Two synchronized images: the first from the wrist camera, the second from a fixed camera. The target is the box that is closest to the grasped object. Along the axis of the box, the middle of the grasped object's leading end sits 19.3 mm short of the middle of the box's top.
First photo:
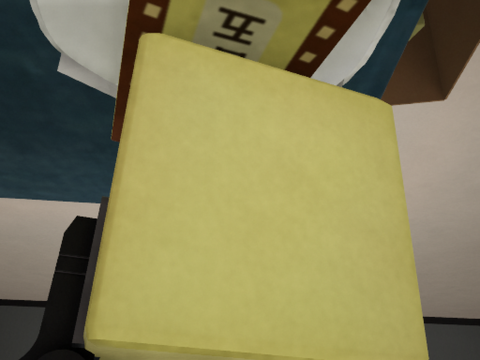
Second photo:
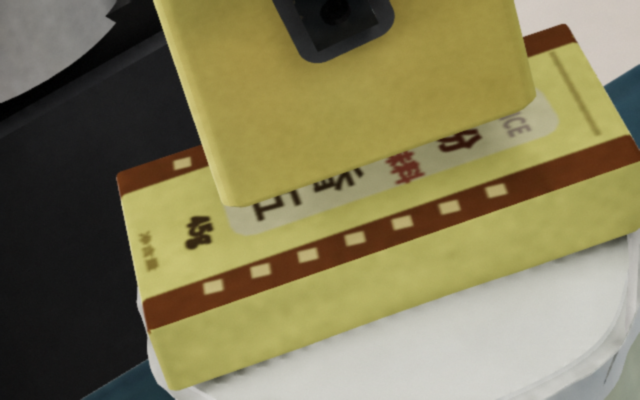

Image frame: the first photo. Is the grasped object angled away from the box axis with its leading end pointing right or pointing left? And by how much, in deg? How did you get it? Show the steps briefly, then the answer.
Leading end at (235, 134)
50 mm back along its center line: (225, 285)
If it were straight, that would be at (225, 285)
The difference has a component of 0.5 px left
At about 3.58 px/mm, that's 0.5 / 3.58 = 0.1 mm
Its tail end leans asin(0.1 / 50) = 0° that way
Answer: 0°

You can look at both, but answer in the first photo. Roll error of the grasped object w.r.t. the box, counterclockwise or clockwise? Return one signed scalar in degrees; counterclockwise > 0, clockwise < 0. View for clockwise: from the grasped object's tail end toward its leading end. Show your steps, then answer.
Across its leading end, its midline runs from (130, 109) to (328, 155)
Matched to the box, that would run from (130, 108) to (328, 156)
So it's rolled about 1° counterclockwise
Answer: +1

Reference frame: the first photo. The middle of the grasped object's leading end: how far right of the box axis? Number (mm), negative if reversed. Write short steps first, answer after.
Leading end at (235, 134), box at (213, 75)
Gap along the axis ≈ 19.3 mm
Pushed straight on, it lands at (238, 87)
Its miss has a component of 26.8 px right
Scale that way ≈ 2.9 px/mm
Offset = 26.8 / 2.9 = 9.2 mm
Answer: +9.2

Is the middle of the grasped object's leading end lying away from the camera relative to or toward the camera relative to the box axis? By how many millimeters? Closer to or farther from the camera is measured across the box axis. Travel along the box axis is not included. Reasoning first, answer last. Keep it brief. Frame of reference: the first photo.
The first photo: leading end at (235, 134), box at (213, 75)
The second photo: leading end at (349, 78), box at (367, 167)
Let g be the gap along the axis, d the offset away from the first photo's camera, and s the offset to the right in the first photo
s ≈ 9.3 mm
In the first photo it looks 17.9 mm out along the axis: 0.77 g + 0.64 d - 0.03 s = 17.9
In the second photo it looks 2.1 mm across the axis (right is positive): 0.95 d - 0.3 s = 2.1
Solving: g = 19.3 mm, d = 5.1 mm
Answer: away, 5.1 mm

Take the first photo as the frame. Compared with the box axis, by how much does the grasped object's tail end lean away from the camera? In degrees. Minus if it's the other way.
0
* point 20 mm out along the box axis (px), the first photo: (208, 124)
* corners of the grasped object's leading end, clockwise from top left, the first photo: (146, 25), (393, 97), (285, 194), (120, 161)
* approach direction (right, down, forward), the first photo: [0.05, -0.89, 0.44]
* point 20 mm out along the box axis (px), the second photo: (347, 103)
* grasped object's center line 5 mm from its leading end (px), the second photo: (343, 61)
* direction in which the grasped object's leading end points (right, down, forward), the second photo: [0.25, 0.74, 0.63]
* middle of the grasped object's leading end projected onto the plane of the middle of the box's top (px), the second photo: (367, 139)
